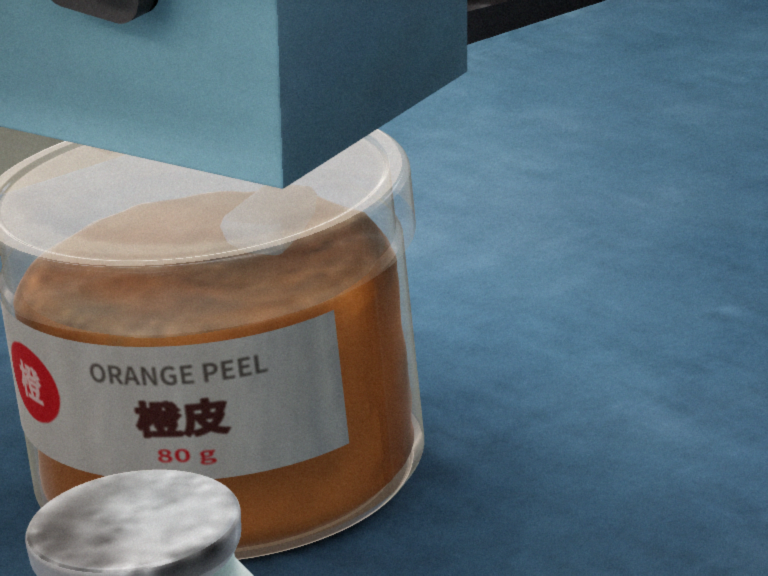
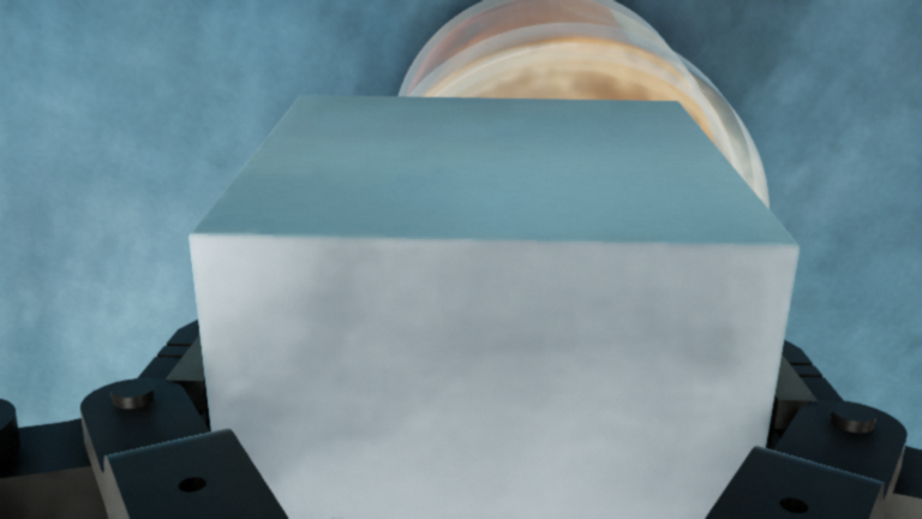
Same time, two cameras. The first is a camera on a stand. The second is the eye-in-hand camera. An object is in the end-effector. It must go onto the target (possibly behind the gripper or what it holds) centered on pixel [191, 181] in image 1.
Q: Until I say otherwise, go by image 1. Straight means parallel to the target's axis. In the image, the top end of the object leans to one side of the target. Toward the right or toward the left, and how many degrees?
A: Toward the right, 4.6°

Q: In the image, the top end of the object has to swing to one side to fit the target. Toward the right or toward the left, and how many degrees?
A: Toward the left, 4.6°

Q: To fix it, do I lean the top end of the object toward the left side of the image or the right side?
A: Left side

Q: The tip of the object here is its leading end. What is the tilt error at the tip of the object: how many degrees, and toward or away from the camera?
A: 2.2° away from the camera

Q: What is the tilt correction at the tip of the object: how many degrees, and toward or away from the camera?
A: 2.2° toward the camera

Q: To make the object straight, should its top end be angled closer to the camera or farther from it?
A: It should be angled farther from the camera.

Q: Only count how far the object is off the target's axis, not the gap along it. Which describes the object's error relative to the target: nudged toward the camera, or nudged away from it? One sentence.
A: It's nudged away from the camera.

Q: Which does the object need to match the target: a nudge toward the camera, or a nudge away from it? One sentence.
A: It needs a nudge toward the camera.

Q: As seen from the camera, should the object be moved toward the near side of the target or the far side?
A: near

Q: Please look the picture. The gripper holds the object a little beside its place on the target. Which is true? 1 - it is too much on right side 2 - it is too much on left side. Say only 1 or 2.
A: 1

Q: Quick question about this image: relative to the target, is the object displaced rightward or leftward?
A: It's displaced rightward.

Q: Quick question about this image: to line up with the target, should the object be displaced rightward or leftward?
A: It should be displaced leftward.
